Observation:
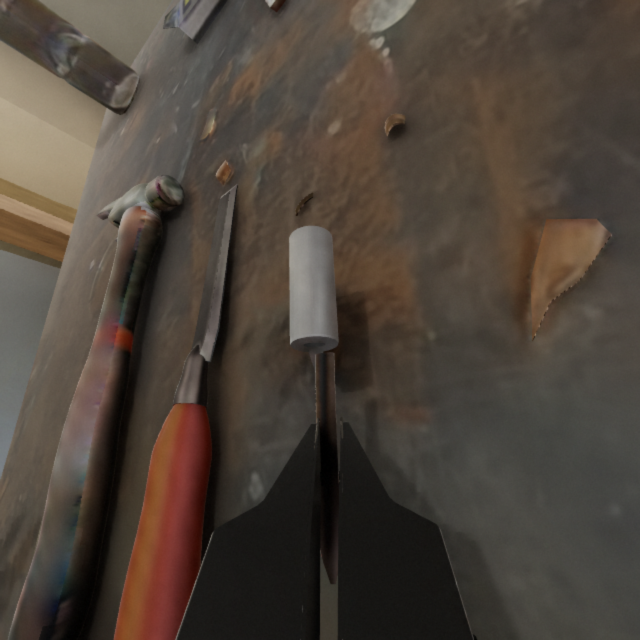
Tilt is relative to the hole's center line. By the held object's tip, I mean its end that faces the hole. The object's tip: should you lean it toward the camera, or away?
away
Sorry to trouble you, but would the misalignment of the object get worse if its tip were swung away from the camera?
No
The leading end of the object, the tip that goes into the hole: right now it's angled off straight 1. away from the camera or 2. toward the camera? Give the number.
2
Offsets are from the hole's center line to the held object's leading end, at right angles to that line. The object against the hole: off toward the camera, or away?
toward the camera
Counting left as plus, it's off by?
-2.4 mm
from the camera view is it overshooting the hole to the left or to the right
to the right
